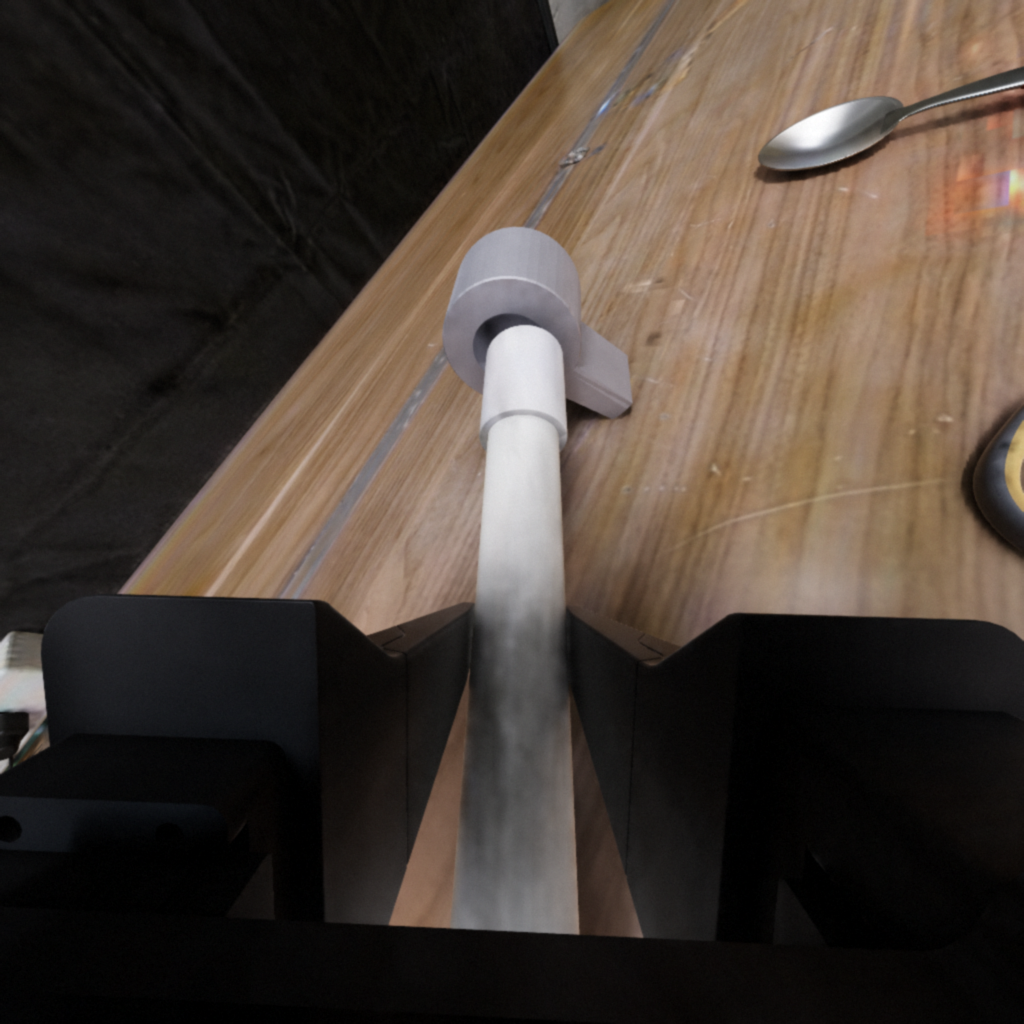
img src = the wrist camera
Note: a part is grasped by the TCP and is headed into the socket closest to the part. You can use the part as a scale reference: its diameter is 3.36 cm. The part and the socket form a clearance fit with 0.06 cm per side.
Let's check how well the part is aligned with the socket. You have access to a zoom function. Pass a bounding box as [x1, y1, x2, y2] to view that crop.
[240, 150, 710, 620]
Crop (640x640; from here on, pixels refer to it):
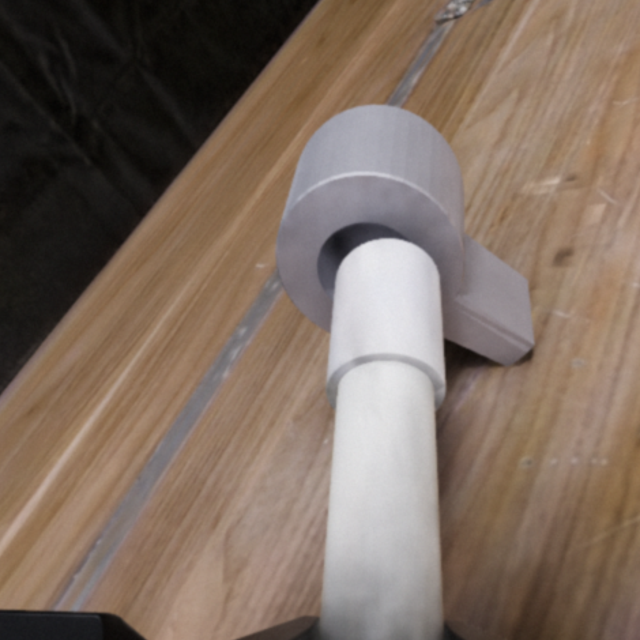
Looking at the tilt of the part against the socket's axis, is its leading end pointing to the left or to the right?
left
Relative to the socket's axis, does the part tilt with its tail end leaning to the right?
yes
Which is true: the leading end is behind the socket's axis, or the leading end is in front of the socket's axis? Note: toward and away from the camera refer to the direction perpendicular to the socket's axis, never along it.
in front
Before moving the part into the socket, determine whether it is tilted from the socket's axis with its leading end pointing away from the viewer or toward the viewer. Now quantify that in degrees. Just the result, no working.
toward, 1 deg
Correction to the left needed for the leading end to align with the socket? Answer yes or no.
yes
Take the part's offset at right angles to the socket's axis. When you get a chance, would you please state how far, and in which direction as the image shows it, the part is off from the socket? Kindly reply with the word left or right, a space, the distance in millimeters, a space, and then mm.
right 6.4 mm
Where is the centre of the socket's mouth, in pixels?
(369,274)
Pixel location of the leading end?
(387,286)
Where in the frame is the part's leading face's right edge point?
(438,291)
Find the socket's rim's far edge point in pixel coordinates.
(365,316)
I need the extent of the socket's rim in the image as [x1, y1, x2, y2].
[317, 222, 422, 316]
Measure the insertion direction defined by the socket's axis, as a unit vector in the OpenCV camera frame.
[0.09, -0.88, 0.46]
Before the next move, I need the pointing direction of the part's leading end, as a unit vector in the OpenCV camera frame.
[0.03, -0.89, 0.45]
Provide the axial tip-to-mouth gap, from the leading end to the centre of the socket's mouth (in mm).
6.1 mm
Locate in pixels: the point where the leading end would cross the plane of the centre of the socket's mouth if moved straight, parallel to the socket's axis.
(388,274)
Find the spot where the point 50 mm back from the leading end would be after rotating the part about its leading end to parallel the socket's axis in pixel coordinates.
(374,410)
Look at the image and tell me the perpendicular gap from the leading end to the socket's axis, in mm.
6.4 mm
